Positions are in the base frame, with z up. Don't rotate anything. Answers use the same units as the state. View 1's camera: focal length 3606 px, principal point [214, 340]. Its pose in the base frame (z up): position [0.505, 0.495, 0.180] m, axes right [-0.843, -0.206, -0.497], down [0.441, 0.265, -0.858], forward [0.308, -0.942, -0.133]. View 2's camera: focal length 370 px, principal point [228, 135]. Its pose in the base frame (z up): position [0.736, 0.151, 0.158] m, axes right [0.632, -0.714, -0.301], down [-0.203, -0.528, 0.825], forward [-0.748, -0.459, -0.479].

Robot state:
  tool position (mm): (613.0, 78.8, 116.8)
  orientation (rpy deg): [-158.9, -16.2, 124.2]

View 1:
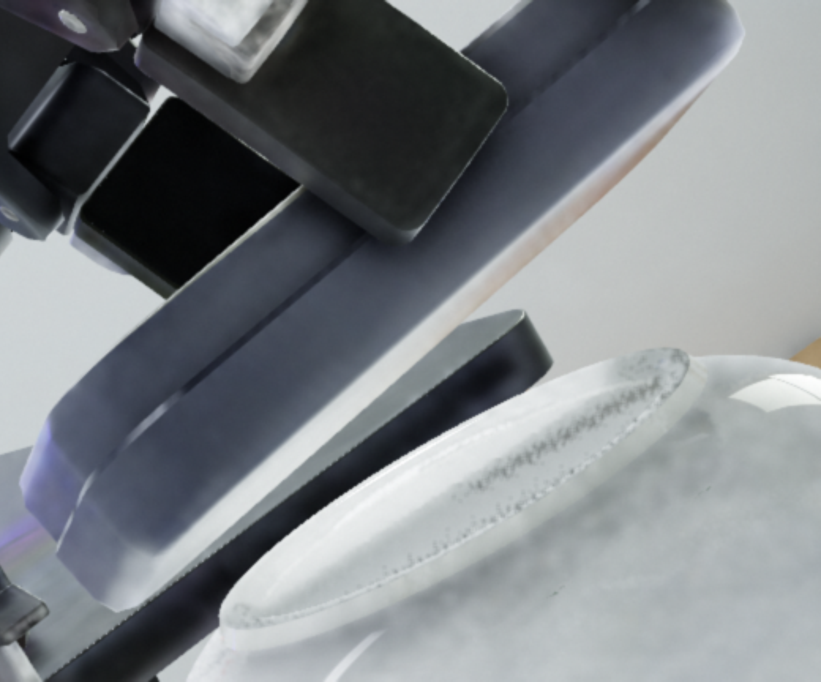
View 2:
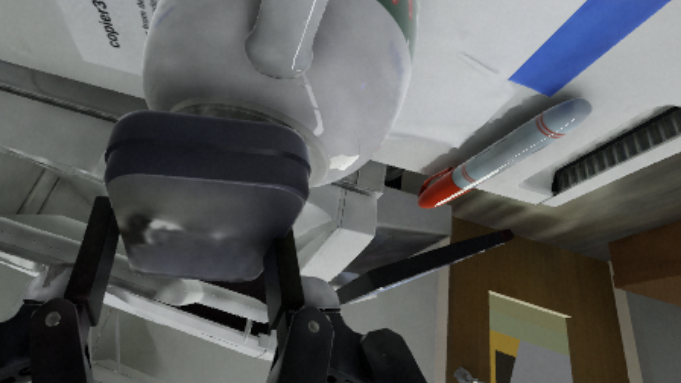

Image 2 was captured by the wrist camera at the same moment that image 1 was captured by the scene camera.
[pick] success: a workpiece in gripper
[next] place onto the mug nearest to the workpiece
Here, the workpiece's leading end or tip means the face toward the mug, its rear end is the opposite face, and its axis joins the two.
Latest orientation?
[-158.9, -16.2, 124.2]

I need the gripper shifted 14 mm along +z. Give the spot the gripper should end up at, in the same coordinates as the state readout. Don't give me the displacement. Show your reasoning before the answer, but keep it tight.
Now at (613.0, 78.8, 116.8)
Move by (0.0, 0.0, 14.0)
x: 613.0 + 0.0 = 613.0
y: 78.8 + 0.0 = 78.8
z: 116.8 + 14.0 = 130.8
So: (613.0, 78.8, 130.8)
